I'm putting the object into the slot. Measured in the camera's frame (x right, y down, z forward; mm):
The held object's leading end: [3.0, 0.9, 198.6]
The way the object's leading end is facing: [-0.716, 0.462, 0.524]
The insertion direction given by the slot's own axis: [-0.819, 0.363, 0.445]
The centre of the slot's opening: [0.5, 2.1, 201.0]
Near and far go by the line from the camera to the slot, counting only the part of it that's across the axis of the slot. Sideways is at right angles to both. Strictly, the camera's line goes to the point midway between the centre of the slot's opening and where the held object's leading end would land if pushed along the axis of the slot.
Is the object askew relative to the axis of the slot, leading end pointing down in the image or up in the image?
Down
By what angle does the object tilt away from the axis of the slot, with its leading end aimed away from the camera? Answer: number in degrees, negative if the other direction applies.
6
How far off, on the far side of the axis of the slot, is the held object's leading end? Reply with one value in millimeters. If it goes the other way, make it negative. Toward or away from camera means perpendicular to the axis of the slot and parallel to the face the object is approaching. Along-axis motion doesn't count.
-1
